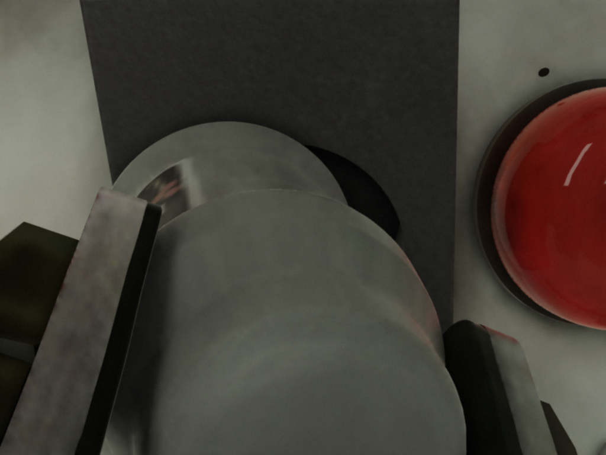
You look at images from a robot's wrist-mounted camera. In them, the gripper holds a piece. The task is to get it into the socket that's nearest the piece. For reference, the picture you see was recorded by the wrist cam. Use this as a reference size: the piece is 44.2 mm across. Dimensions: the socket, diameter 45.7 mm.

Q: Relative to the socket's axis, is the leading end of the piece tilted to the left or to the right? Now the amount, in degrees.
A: Left, 13°
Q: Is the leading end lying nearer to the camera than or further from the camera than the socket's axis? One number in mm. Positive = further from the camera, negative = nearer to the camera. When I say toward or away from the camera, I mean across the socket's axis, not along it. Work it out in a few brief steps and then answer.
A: Leading end at (227, 249), socket at (290, 252)
Gap along the axis ≈ 19.2 mm
Pushed straight in, it lands at (245, 207)
Its miss has a component of 28.4 px nearer to the camera
Scale that way ≈ 4.54 px/mm
Offset = 28.4 / 4.54 = 6.3 mm
So: -6.3
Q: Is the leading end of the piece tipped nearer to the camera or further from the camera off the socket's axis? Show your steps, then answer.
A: Leading end at (227, 249)
50 mm back along its center line: (275, 374)
If it were straight, that would be at (145, 441)
The difference has a component of 85.8 px nearer to the camera
At about 7.35 px/mm, that's 85.8 / 7.35 = 11.7 mm
Its back end leans asin(11.7 / 50) = 14° that way, so its leading end points further from the camera
So: Further
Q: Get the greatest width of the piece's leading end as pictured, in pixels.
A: 256 px
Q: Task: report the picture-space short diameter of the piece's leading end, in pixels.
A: 243 px
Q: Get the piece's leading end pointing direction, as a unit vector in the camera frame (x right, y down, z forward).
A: [-0.20, -0.24, 0.95]
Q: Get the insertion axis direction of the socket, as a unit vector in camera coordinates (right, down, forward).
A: [0.09, -0.40, 0.91]
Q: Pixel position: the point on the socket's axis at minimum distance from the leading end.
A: (279, 298)
